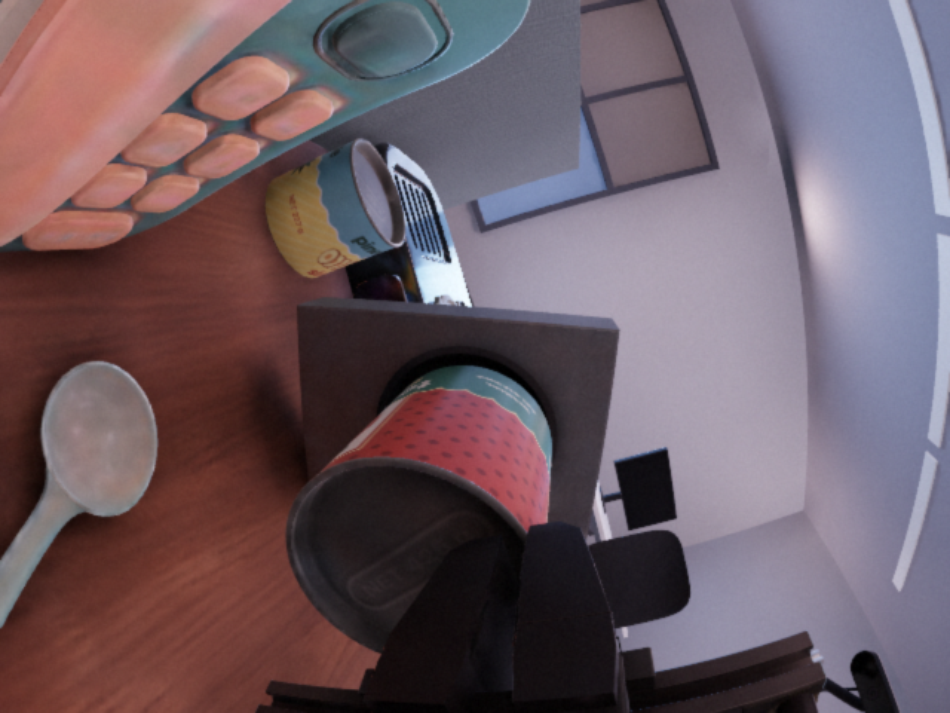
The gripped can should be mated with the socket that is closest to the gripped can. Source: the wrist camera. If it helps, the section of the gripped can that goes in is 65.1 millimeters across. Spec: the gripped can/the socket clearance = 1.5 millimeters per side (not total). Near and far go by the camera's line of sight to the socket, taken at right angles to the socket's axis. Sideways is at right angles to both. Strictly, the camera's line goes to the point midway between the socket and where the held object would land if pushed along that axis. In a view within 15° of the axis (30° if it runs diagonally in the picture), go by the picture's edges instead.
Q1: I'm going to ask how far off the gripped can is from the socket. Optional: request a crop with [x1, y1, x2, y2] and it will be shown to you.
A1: [280, 170, 670, 560]
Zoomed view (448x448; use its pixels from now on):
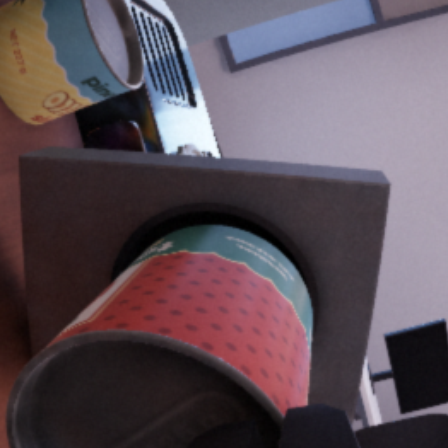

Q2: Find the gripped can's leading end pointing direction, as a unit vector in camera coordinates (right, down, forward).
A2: [0.17, -0.23, 0.96]

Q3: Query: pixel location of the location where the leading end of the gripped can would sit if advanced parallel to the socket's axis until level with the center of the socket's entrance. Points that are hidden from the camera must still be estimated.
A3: (218, 311)

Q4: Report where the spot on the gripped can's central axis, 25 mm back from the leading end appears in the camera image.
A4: (199, 351)

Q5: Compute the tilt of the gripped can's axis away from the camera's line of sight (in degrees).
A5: 27

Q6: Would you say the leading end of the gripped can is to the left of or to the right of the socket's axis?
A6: Right

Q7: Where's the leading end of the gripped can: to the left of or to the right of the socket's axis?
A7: Right

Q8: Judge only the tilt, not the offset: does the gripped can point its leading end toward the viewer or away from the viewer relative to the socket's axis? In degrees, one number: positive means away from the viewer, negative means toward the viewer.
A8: 1

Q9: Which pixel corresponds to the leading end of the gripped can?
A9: (215, 317)

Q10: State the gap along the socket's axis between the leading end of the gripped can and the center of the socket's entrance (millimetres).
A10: 5.1

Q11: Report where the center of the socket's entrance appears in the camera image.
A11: (211, 306)
